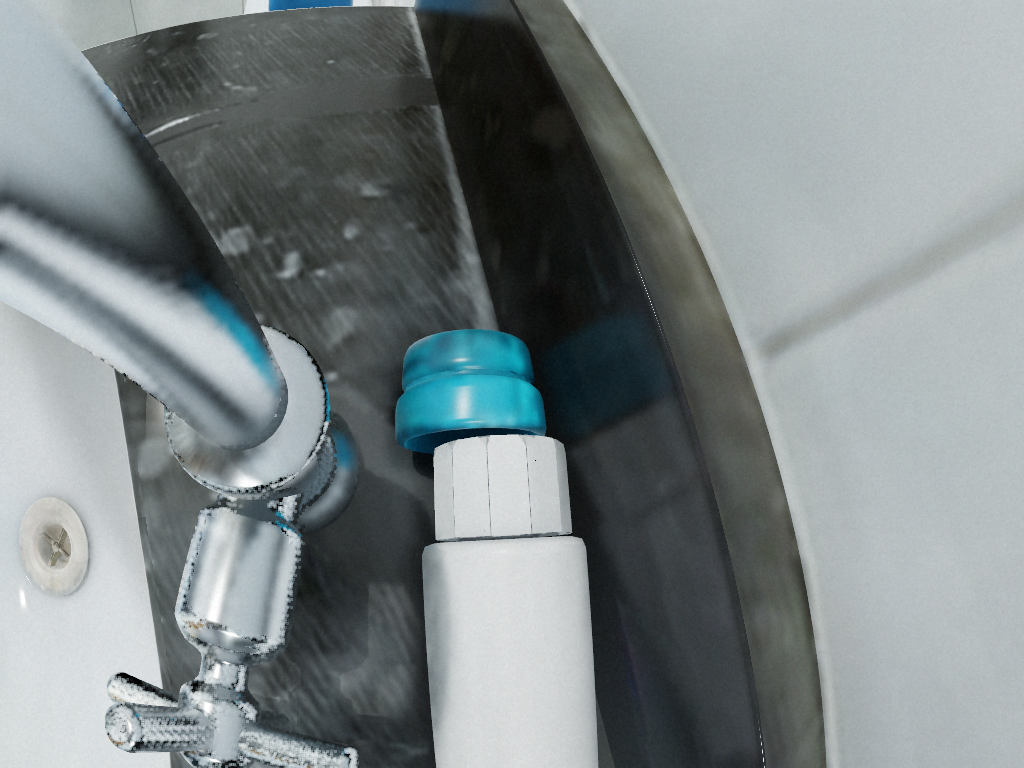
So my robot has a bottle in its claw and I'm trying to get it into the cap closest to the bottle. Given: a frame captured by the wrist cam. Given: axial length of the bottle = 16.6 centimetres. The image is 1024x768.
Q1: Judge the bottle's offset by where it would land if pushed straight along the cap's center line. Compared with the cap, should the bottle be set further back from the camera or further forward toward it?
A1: Further back
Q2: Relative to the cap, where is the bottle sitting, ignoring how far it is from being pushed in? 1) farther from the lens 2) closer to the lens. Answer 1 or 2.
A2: 2
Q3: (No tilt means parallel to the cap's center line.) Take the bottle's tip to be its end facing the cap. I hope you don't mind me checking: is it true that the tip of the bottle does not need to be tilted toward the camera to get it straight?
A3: No
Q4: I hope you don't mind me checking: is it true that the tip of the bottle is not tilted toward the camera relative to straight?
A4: Yes
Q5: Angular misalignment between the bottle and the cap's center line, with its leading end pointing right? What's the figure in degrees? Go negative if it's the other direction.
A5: 1
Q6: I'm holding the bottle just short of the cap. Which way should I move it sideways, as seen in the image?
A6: Left.
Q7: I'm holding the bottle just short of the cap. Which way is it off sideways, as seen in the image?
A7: Right.
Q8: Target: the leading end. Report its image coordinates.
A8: x=498, y=450
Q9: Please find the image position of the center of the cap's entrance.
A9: x=471, y=442
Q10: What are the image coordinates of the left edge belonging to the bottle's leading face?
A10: x=432, y=453
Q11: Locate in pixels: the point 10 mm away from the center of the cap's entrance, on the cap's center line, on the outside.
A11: x=474, y=480
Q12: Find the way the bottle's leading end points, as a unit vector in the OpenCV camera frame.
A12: [-0.06, -0.94, 0.35]
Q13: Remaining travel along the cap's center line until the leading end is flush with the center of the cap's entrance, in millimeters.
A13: 3.0 mm
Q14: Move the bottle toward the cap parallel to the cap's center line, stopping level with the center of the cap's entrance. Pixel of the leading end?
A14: x=497, y=439
